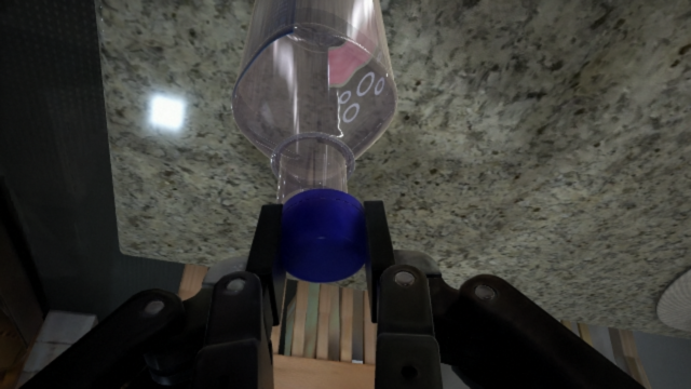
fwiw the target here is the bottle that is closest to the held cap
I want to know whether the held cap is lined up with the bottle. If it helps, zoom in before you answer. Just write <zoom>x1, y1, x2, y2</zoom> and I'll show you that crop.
<zoom>240, 150, 410, 320</zoom>
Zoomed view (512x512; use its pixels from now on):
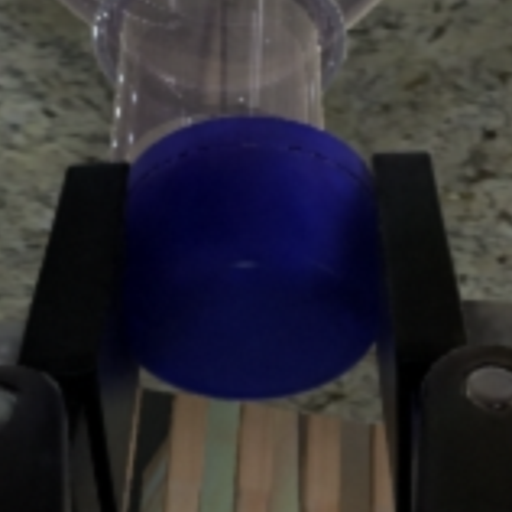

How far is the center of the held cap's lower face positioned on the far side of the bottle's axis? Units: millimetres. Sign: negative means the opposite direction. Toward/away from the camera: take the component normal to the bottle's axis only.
+2.7

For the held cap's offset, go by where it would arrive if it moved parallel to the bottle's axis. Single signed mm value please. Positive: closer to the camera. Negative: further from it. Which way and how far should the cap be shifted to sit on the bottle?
2.7
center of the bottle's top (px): [217, 174]

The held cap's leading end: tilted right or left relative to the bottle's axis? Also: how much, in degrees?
left, 0.4 degrees
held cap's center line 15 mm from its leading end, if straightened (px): [249, 309]
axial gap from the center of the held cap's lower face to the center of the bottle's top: 1.5 mm
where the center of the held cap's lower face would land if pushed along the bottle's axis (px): [249, 189]
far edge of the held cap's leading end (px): [247, 272]
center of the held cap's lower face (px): [249, 199]
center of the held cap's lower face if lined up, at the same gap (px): [217, 184]
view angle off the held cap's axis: 51.9 degrees
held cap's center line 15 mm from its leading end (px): [249, 307]
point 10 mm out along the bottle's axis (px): [215, 245]
